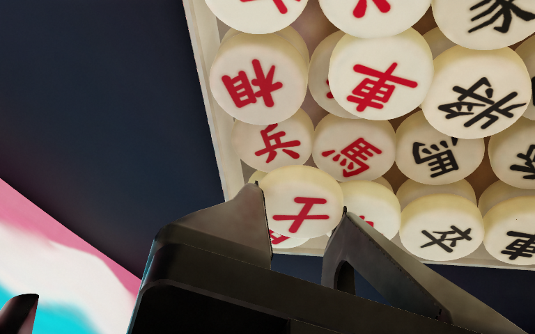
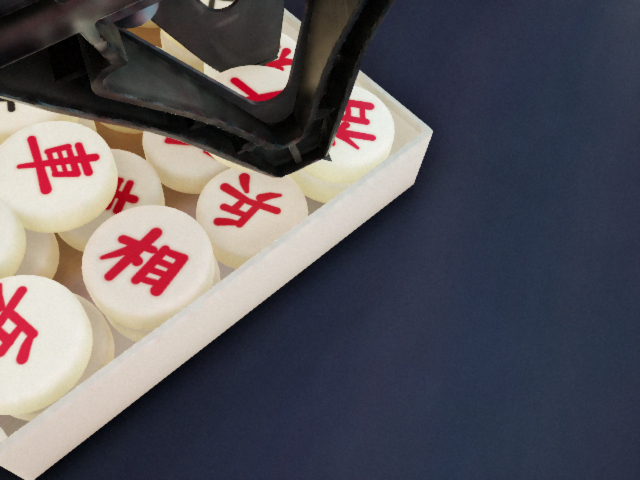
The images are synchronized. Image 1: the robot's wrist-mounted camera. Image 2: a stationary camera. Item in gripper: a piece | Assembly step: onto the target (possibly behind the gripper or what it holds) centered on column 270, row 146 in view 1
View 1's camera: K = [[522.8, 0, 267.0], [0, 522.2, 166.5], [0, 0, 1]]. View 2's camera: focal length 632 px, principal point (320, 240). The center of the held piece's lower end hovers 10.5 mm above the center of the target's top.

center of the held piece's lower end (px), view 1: (300, 192)
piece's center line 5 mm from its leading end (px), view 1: (299, 204)
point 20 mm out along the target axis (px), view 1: (260, 191)
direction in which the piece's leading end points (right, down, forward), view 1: [0.13, -0.71, 0.69]
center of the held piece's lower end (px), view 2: (255, 131)
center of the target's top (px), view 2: (252, 206)
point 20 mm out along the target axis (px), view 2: (252, 153)
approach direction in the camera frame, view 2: [-0.09, 0.50, 0.86]
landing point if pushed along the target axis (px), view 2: (255, 159)
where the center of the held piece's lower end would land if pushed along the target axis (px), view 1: (303, 168)
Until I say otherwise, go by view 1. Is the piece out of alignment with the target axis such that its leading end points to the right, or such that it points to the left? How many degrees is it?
1° left
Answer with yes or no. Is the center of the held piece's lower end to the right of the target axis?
yes
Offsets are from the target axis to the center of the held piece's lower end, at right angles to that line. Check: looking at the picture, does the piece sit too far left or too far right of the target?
Too far right
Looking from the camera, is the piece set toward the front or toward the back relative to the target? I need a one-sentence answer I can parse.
It is set toward the back.
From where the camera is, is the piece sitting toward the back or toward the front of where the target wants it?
back
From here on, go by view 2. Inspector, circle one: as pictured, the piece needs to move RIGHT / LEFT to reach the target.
Left
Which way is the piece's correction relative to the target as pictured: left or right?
Left
